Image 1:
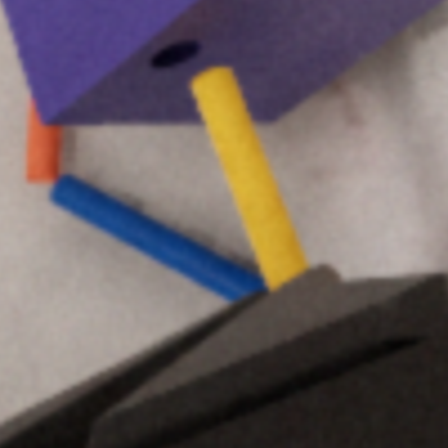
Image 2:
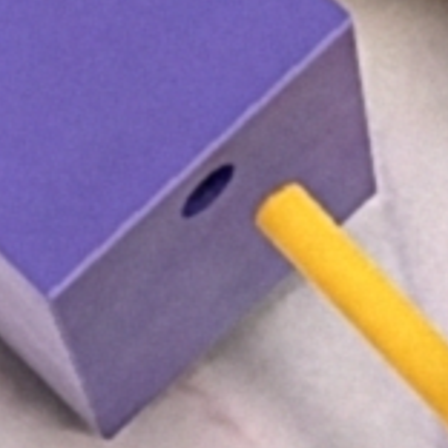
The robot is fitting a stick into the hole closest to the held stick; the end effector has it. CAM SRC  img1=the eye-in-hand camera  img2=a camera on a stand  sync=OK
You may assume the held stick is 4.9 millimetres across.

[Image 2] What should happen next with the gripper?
Swing the stick's tail end 3 degrees toward the top of the picture and 3 degrees to the near side, pivoting on its leading end. Shift the stick 3 mm toward the bottom of the picture and 1 mm to the near side. Then slide it straight in.

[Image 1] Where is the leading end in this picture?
(210,75)

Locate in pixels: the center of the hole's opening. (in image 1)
(176,54)

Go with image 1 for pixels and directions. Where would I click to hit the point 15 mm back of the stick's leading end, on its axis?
(258,198)

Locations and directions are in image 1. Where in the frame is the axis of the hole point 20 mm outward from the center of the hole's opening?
(236,214)

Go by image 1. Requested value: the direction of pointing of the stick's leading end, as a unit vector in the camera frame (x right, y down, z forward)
[-0.38, -0.86, 0.33]

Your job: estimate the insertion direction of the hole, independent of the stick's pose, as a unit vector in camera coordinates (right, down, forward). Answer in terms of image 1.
[-0.38, -0.84, 0.39]

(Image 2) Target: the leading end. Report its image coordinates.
(274,201)

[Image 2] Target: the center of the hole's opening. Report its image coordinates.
(208,190)

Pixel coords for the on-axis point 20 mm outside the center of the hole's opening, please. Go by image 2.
(375,349)

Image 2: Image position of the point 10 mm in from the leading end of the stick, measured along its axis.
(354,285)

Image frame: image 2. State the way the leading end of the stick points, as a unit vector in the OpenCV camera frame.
[-0.64, -0.72, 0.27]

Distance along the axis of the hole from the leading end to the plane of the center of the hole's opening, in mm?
5 mm

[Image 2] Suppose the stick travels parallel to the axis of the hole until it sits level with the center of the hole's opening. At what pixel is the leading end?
(236,165)

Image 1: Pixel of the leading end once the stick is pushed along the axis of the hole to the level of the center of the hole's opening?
(196,40)
